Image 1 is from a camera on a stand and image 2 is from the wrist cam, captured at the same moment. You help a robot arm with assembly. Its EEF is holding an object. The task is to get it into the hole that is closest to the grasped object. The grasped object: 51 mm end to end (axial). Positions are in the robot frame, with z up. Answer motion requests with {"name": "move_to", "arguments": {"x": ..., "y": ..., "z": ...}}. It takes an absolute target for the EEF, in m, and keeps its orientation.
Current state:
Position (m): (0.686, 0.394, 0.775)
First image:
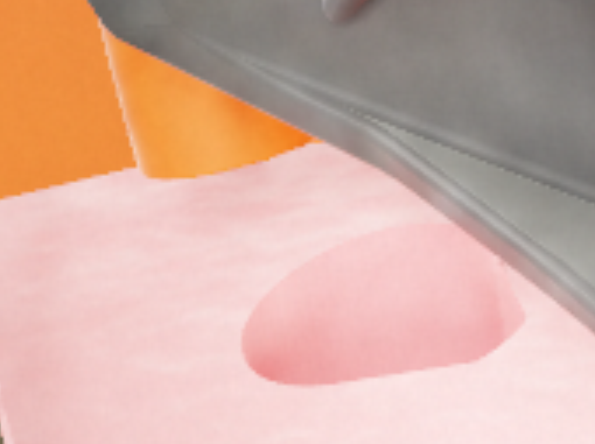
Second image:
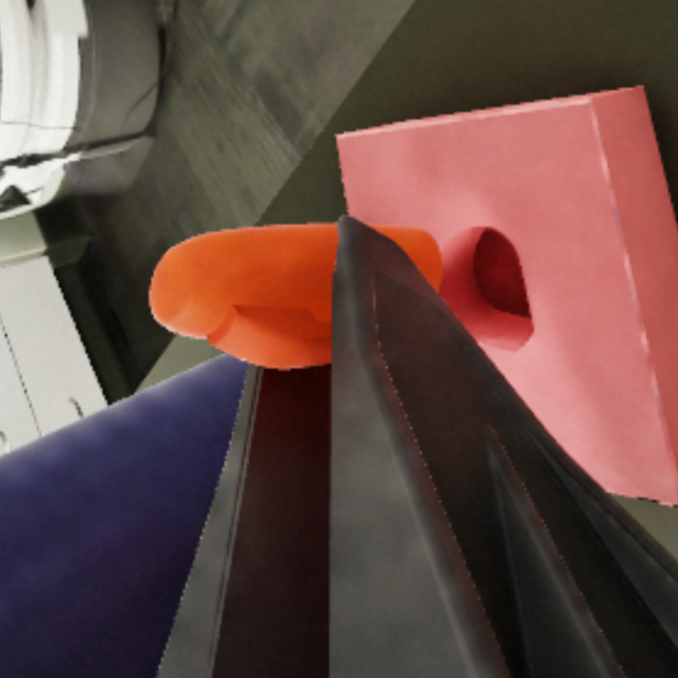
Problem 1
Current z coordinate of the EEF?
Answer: 0.775 m
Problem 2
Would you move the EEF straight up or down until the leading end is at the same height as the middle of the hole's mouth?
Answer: {"name": "move_to", "arguments": {"x": 0.686, "y": 0.394, "z": 0.760}}
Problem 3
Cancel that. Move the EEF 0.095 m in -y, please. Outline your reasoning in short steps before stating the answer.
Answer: Now at (0.686, 0.394, 0.775)
Move by (0.000, -0.095, 0.000)
x: 0.686 + 0.000 = 0.686
y: 0.394 - 0.095 = 0.299
z: 0.775 + 0.000 = 0.775
So: {"name": "move_to", "arguments": {"x": 0.686, "y": 0.299, "z": 0.775}}
